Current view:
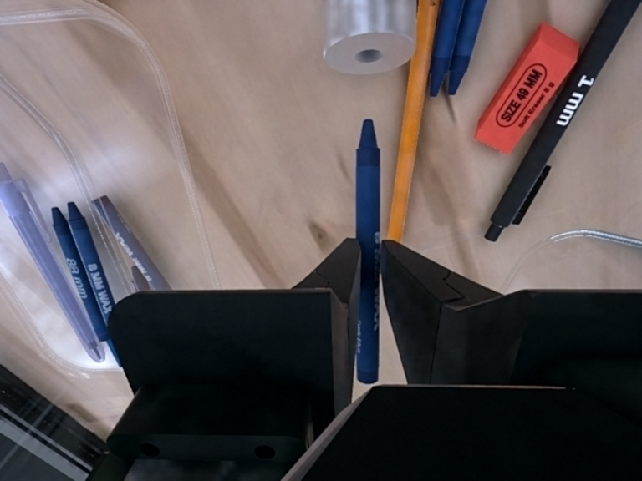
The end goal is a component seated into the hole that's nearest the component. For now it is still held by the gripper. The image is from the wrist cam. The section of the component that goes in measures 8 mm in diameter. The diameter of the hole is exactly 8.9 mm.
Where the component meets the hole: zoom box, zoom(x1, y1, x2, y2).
zoom(230, 0, 470, 240)
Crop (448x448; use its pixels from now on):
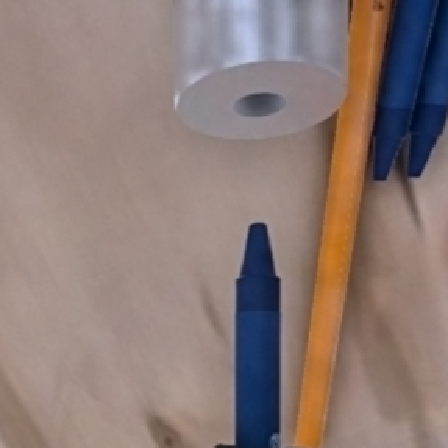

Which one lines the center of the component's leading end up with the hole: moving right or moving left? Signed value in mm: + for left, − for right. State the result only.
0

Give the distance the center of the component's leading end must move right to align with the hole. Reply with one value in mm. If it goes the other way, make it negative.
0

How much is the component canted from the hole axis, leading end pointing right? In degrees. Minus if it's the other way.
1

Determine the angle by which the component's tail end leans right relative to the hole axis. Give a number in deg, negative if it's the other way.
-1

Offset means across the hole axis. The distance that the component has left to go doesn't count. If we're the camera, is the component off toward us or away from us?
toward us

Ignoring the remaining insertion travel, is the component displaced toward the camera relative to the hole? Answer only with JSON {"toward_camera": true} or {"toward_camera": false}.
{"toward_camera": true}

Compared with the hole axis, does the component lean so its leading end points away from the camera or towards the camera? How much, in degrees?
1° towards
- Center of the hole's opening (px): (259, 105)
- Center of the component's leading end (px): (257, 223)
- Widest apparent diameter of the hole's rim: 53 px
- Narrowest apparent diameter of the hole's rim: 24 px
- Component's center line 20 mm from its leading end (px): (257, 342)
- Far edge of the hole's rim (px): (259, 116)
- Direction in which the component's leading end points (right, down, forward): [-0.02, -0.99, -0.13]
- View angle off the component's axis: 77°
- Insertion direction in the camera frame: [-0.02, -0.99, -0.11]
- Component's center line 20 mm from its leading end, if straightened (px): (258, 342)
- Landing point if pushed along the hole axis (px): (257, 101)
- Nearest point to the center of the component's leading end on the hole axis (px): (260, 225)
